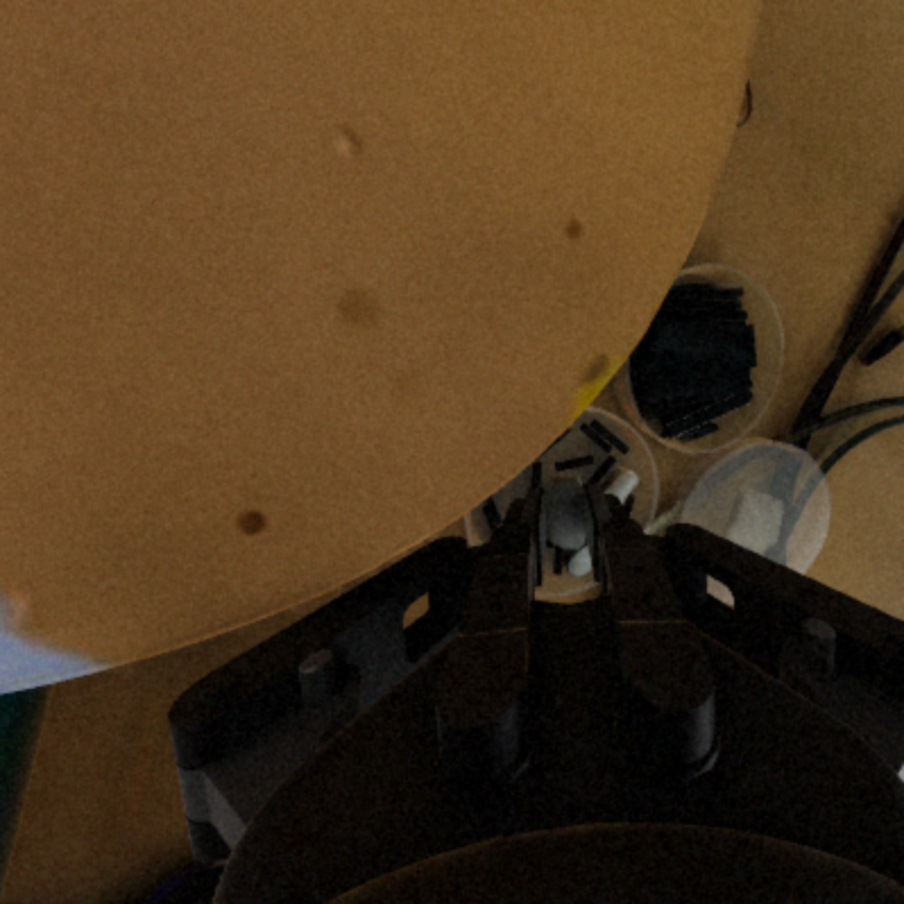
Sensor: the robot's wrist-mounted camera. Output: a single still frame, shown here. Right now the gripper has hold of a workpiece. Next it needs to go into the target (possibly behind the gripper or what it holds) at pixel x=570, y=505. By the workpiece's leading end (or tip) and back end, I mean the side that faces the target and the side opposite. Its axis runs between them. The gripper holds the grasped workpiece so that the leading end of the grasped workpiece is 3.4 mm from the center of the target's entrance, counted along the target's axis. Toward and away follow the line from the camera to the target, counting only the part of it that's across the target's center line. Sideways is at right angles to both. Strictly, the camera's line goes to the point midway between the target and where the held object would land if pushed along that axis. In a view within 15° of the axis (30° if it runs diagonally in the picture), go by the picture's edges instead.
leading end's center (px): [564, 508]
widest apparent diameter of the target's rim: 199 px
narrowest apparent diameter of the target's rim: 170 px
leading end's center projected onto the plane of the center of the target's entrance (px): [562, 504]

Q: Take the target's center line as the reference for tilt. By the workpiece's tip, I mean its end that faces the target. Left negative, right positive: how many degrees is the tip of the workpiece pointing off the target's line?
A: 11°

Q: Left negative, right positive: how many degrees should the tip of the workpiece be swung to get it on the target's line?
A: -11°

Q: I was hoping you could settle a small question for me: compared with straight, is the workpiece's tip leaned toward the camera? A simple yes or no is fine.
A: No

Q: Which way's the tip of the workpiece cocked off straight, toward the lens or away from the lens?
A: Away

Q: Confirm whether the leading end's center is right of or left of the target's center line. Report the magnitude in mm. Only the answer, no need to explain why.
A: 3 mm left

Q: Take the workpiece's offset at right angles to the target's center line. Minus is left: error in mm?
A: -3 mm
